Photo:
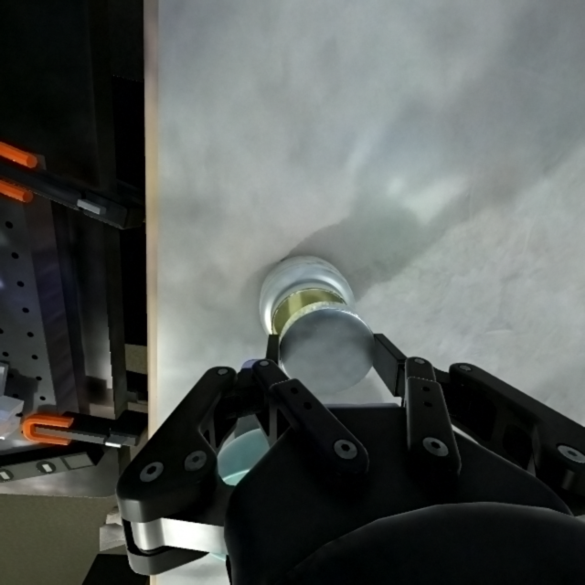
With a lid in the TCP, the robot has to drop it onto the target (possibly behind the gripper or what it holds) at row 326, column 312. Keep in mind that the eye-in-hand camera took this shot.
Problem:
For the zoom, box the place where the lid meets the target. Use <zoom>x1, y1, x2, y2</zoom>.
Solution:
<zoom>230, 240, 420, 430</zoom>
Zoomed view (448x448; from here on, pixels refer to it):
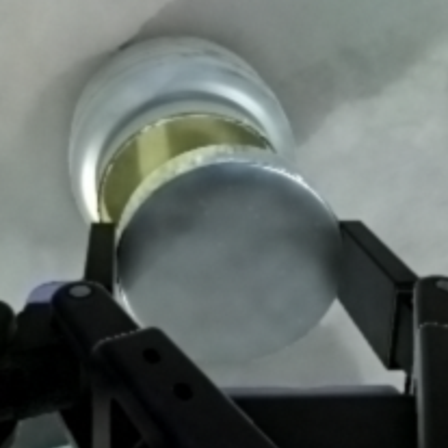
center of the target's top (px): (193, 204)
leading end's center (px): (224, 245)
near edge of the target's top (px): (165, 117)
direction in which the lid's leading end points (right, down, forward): [-0.02, -0.30, 0.95]
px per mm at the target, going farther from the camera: 2.9
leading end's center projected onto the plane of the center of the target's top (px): (218, 228)
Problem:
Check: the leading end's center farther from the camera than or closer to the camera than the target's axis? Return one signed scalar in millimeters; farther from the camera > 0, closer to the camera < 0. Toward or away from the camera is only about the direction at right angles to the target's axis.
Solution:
10.9
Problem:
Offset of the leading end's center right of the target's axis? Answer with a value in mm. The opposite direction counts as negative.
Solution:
4.9
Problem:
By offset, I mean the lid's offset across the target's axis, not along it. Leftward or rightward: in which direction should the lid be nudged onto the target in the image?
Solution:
Leftward
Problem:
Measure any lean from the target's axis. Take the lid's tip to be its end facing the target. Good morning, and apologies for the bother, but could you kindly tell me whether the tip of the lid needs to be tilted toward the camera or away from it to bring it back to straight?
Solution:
Toward
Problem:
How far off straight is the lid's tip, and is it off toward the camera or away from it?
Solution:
3°, away from the camera
